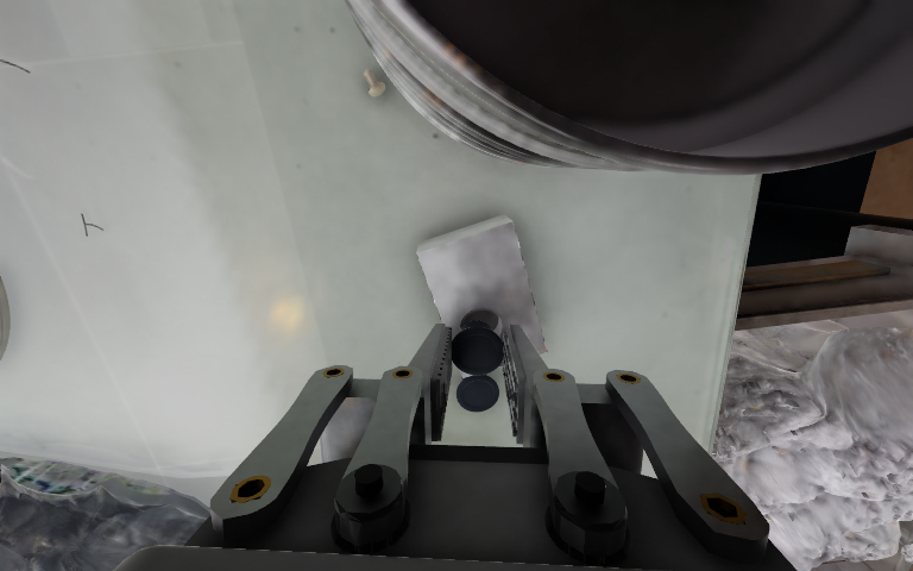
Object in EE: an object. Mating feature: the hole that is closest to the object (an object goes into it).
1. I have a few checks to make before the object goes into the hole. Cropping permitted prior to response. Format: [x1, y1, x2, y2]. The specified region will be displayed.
[410, 250, 530, 370]
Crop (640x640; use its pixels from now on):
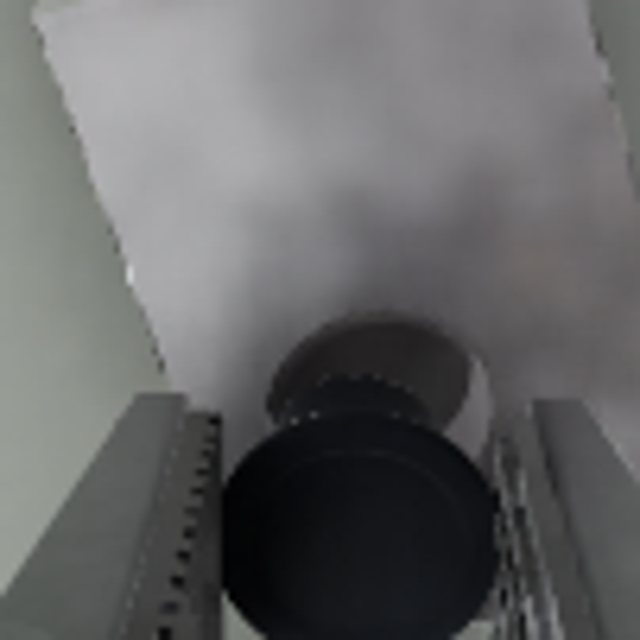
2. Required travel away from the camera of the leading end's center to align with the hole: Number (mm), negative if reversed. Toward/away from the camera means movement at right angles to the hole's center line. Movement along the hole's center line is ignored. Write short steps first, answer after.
Leading end at [356, 451], hole at [378, 414]
Gap along the axis ≈ 3.2 mm
Pushed straight in, it lands at [352, 435]
Its miss has a component of 13.6 px away from the camera
Scale that way ≈ 9.48 px/mm
Offset = 13.6 / 9.48 = 1.4 mm
=> -1.4
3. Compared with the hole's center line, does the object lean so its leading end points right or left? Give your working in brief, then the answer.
Leading end at [356, 451]
10 mm back along its center line: [356, 506]
If it were straight, that would be at [369, 503]
The difference has a component of 12.9 px left
At about 11.35 px/mm, that's 12.9 / 11.35 = 1.1 mm
Its tail end leans asin(1.1 / 10) = 6° that way, so its leading end points right
=> right
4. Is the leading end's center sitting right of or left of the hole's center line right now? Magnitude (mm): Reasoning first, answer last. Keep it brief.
Leading end at [356, 451], hole at [378, 414]
Gap along the axis ≈ 3.2 mm
Pushed straight in, it lands at [352, 435]
Its miss has a component of 30.3 px left
Scale that way ≈ 10.57 px/mm
Offset = 30.3 / 10.57 = 2.9 mm
=> 2.9 mm left
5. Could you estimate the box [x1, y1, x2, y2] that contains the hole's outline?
[266, 310, 491, 515]
